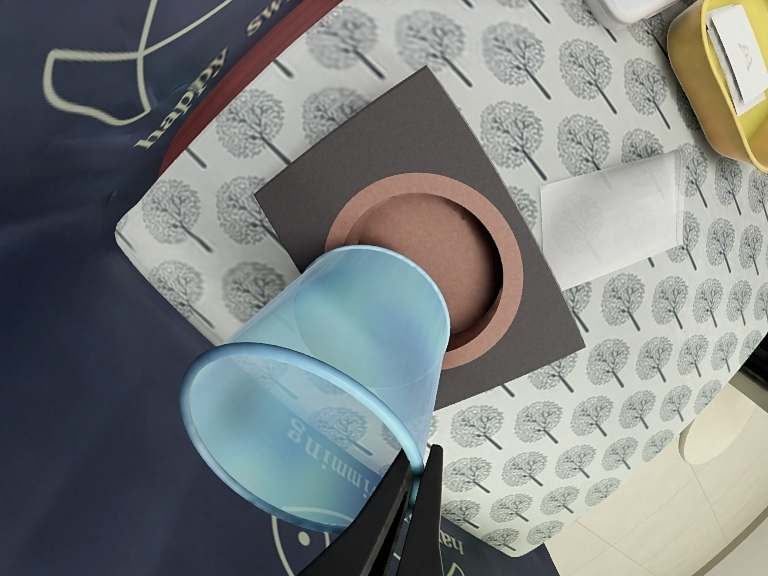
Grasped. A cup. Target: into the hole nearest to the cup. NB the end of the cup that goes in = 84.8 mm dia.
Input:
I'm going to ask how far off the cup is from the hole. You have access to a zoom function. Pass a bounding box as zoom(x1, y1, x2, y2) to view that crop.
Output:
zoom(220, 70, 680, 530)
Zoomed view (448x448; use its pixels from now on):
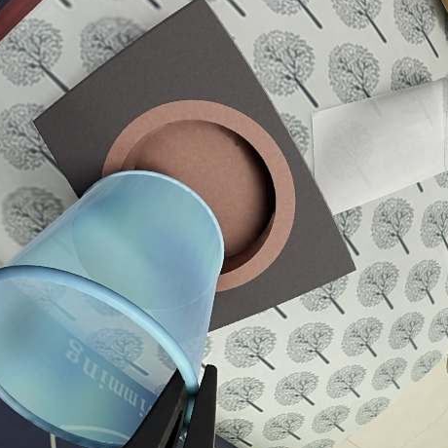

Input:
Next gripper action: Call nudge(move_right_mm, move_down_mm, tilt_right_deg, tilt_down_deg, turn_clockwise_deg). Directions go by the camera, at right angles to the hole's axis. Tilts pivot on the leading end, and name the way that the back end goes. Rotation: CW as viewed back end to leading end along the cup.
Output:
nudge(23.1, -22.6, -3, -7, 0)

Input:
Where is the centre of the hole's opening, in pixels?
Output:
(192, 202)

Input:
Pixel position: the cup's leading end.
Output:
(144, 245)

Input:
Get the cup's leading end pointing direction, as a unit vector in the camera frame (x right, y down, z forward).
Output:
[0.24, -0.40, 0.88]

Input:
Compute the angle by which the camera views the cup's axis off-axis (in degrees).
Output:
33

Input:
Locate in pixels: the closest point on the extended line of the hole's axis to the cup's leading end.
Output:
(187, 208)

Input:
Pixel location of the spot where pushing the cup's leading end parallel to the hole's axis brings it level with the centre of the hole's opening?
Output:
(151, 238)
